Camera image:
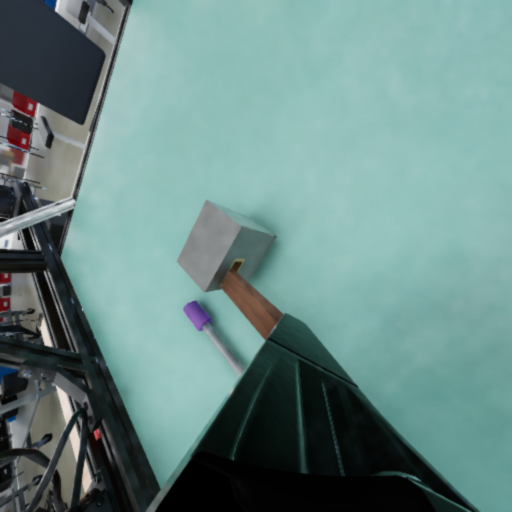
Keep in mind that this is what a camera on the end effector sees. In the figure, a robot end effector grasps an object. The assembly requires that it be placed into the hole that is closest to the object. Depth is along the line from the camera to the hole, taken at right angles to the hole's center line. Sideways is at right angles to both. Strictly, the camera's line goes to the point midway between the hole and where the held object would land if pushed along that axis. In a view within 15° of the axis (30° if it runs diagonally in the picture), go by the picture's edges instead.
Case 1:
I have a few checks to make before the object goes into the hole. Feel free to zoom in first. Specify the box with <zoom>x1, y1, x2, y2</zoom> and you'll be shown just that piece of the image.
<zoom>190, 250, 300, 360</zoom>
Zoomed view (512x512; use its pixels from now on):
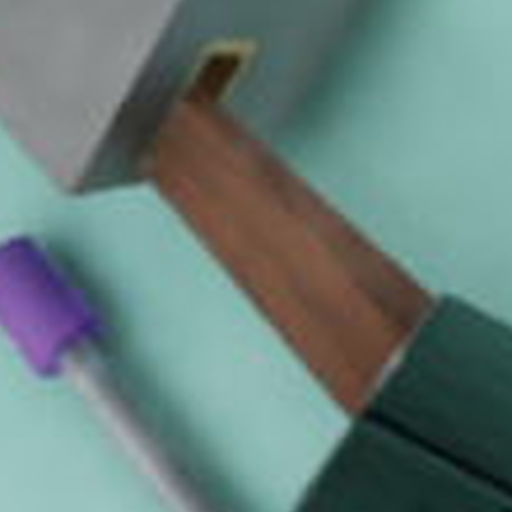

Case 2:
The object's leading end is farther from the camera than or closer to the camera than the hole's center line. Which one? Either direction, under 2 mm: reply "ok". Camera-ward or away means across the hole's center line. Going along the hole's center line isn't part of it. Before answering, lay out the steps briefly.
Leading end at (170, 132), hole at (198, 105)
Gap along the axis ≈ 1.8 mm
Pushed straight in, it lands at (161, 123)
Its miss has a component of 14.2 px closer to the camera
Scale that way ≈ 3.82 px/mm
Offset = 14.2 / 3.82 = 3.7 mm
=> closer

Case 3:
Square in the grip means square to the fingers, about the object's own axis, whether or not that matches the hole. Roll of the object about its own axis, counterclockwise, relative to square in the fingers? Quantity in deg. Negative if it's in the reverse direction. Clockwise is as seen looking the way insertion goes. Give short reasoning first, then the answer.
Across its leading end, its midline runs from (153, 174) to (188, 86)
Square in the fingers, that would run from (146, 177) to (195, 85)
So it's rolled about 11° counterclockwise
=> 11

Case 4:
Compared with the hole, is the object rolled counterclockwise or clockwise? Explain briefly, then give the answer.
Across its leading end, its midline runs from (153, 174) to (188, 86)
Matched to the hole, that would run from (143, 177) to (198, 85)
So it's rolled about 14° counterclockwise
=> counterclockwise

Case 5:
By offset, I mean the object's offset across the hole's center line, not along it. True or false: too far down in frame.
True

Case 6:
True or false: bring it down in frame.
False

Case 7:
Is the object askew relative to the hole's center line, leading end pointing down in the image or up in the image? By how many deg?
1° up

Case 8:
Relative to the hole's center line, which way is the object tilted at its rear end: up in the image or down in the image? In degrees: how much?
1° down
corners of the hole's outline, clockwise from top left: (209, 53), (246, 53), (187, 152), (148, 158)
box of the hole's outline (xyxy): [148, 53, 246, 158]
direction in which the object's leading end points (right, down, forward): [-0.69, -0.57, 0.45]
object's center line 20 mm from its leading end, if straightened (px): (286, 245)
